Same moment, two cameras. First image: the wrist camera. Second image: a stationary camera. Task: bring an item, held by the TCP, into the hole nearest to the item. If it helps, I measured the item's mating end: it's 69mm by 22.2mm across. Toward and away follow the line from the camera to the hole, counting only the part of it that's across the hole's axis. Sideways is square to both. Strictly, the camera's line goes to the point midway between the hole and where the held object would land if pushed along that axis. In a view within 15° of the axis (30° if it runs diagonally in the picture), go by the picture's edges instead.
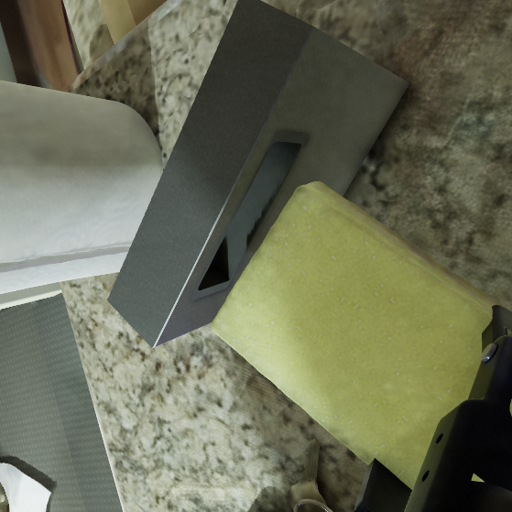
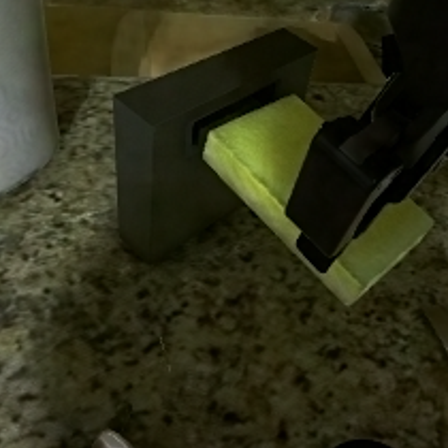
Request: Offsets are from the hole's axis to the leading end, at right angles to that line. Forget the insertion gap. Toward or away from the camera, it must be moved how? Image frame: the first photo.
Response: Away from the camera
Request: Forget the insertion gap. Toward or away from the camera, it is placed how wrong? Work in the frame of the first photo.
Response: Too much toward the camera
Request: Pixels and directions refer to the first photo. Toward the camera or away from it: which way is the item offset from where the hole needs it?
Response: Toward
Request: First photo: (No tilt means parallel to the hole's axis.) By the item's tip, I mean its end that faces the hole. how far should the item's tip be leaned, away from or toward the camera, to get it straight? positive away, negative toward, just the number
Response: +9°
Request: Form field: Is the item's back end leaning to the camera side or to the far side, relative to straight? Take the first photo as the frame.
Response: The back end leans 9° to the far side.
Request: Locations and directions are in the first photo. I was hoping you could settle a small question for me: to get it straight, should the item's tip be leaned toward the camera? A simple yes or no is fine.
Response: No
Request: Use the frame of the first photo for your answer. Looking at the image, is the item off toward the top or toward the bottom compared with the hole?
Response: It's off toward the bottom of the image.
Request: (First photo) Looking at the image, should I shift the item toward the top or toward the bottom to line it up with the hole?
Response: Shift it toward the top of the image.
